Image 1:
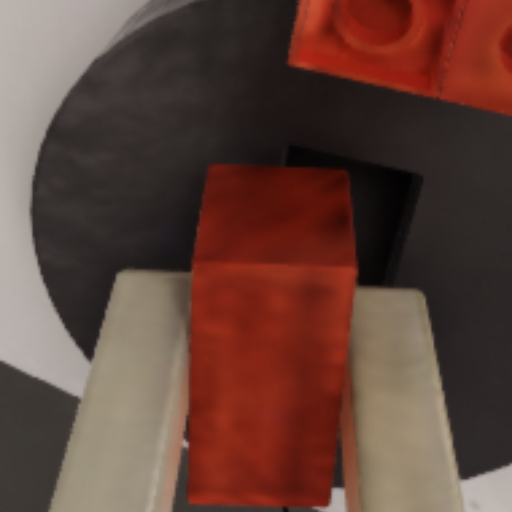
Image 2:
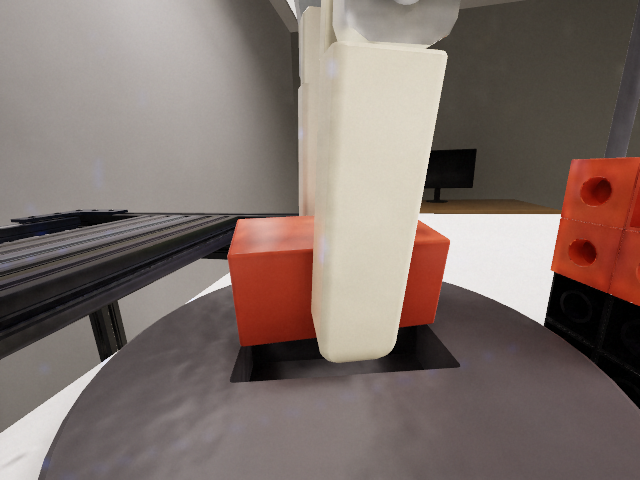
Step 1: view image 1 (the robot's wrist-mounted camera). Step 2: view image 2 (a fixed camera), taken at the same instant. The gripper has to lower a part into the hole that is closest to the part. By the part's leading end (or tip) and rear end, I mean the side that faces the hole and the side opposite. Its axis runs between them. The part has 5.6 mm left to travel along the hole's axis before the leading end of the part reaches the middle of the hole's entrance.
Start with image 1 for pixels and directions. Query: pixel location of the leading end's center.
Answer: (270, 282)

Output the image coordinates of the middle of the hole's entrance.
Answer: (326, 272)

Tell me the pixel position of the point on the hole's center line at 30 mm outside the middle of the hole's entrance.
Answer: (307, 384)

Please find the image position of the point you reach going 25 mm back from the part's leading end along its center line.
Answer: (266, 377)

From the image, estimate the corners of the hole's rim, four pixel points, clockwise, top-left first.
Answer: (284, 142), (424, 175), (363, 388), (241, 357)

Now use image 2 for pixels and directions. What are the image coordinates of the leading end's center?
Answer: (332, 307)

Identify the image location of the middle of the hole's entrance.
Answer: (340, 340)

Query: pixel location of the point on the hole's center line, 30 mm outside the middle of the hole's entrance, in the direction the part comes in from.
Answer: (339, 248)

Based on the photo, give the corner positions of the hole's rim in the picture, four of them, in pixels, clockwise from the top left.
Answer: (249, 321), (417, 311), (462, 367), (227, 383)

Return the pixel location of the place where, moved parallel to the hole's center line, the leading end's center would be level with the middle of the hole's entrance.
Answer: (332, 321)

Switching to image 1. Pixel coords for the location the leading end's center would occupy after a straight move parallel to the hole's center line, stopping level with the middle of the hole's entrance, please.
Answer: (275, 264)

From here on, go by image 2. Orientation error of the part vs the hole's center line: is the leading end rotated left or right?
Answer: left

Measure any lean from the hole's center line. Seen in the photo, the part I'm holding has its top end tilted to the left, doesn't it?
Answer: No

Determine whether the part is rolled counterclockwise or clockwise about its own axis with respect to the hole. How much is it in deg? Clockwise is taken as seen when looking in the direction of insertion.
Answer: counterclockwise, 6 degrees

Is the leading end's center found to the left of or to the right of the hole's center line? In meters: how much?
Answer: left, 0.0023 m

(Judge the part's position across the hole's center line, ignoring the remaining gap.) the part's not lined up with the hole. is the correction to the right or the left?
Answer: to the right

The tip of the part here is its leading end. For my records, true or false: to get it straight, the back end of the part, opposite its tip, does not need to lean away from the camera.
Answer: False

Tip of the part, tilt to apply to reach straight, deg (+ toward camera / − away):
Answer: 9°

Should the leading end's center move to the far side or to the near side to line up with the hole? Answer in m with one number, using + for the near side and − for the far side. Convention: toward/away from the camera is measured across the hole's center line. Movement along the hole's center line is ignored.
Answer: 0.0112

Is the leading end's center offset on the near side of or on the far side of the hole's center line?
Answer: far side
